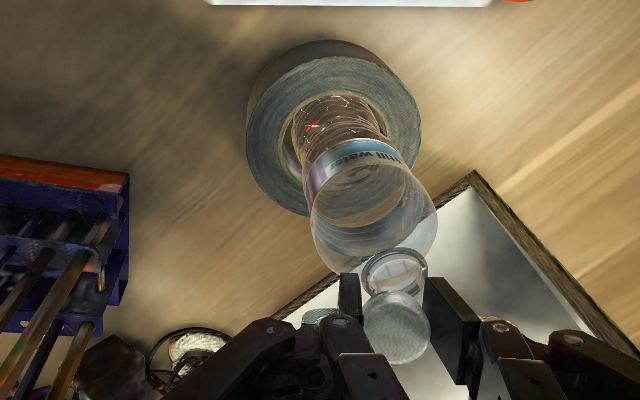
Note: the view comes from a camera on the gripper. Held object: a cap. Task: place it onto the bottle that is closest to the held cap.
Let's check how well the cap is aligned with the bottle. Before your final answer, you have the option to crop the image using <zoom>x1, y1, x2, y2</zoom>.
<zoom>300, 230, 470, 400</zoom>
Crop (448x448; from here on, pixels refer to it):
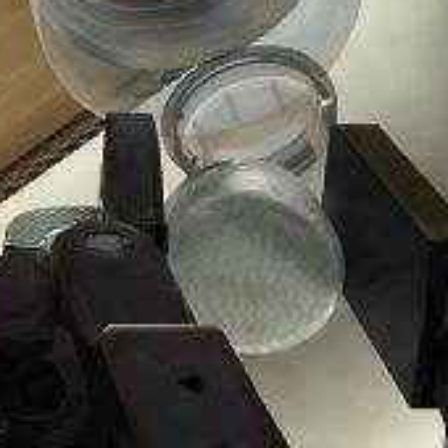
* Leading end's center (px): [240, 240]
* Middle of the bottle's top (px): [266, 161]
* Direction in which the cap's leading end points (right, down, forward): [-0.02, -0.25, 0.97]
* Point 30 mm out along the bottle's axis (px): [329, 319]
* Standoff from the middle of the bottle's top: 14.8 mm
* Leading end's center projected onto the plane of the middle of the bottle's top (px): [215, 168]
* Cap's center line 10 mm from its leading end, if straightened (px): [259, 296]
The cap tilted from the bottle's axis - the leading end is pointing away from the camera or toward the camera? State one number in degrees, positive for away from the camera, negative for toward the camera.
+19
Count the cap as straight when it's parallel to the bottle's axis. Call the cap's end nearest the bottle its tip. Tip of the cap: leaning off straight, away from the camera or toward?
Away
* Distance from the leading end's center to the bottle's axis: 8.2 mm
